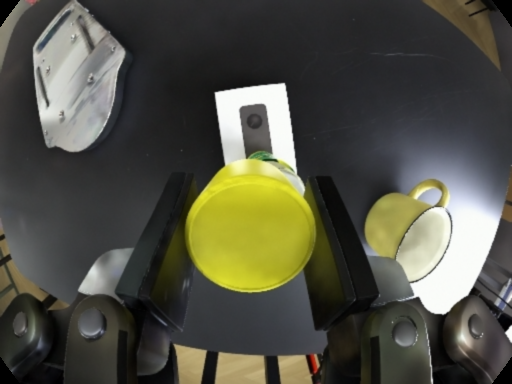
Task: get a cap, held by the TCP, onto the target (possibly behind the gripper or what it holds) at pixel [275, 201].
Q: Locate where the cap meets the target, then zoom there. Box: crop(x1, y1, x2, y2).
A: crop(160, 90, 380, 310)
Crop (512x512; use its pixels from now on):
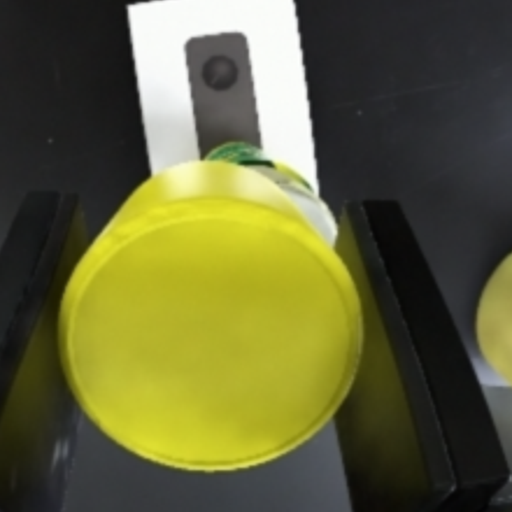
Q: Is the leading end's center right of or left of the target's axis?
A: left
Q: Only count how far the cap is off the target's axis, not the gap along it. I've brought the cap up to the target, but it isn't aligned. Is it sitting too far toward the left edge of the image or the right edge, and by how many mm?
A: The left edge, 9.4 mm
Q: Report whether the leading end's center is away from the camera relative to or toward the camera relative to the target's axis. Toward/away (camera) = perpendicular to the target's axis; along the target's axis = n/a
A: toward
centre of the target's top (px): (269, 260)
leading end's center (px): (208, 262)
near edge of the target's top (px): (255, 187)
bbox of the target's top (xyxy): [194, 186, 341, 328]
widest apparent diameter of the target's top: 148 px
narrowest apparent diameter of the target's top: 138 px
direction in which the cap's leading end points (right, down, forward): [-0.04, -0.26, 0.97]
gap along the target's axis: 8.1 mm
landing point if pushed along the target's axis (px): (209, 248)
